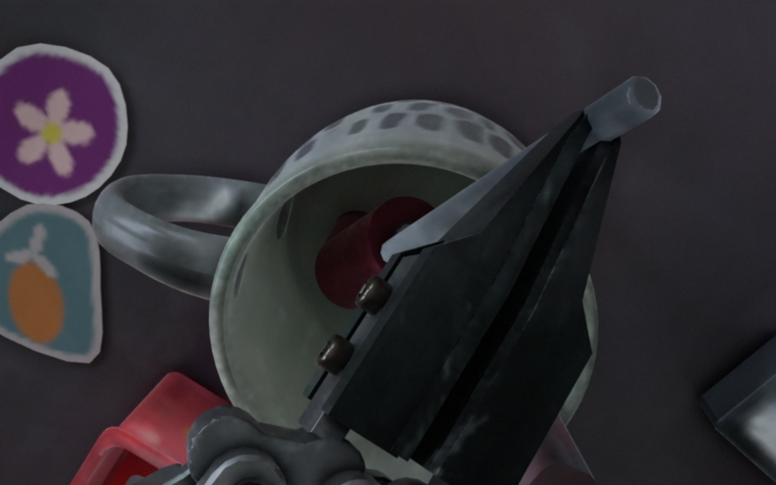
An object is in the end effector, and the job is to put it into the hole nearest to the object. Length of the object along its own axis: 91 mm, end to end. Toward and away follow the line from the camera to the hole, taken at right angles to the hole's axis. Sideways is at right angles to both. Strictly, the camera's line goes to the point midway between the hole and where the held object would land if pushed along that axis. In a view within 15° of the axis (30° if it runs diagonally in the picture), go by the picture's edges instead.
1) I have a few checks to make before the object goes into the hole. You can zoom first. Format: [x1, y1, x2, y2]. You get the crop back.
[320, 190, 440, 310]
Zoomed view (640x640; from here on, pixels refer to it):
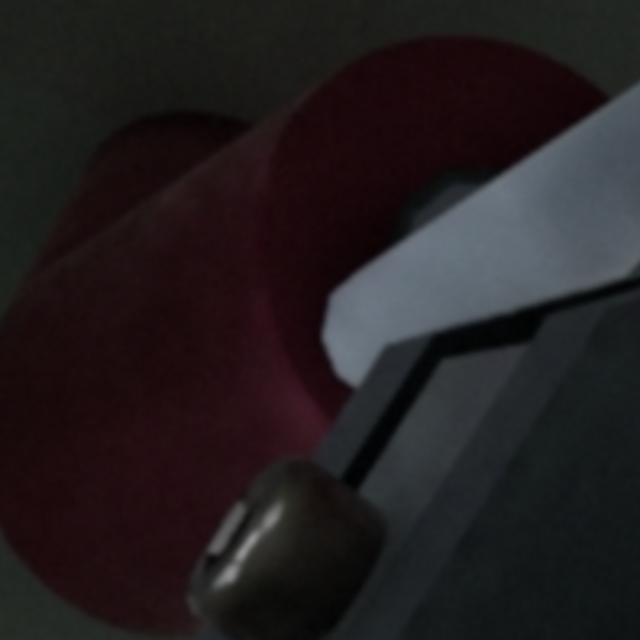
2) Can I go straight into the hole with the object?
No. Swing the object's rear end 2.3 degrees down in the image, pivoting on its leading end. Shift the object 7.5 mm farther from the camera. Then push it straight in.
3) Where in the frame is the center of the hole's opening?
(486, 268)
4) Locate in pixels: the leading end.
(380, 339)
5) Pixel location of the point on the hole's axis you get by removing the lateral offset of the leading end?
(496, 262)
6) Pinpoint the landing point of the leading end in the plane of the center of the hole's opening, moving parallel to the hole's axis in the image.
(370, 344)
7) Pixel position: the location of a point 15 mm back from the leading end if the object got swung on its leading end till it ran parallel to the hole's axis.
(517, 268)
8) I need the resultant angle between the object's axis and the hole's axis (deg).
2.6
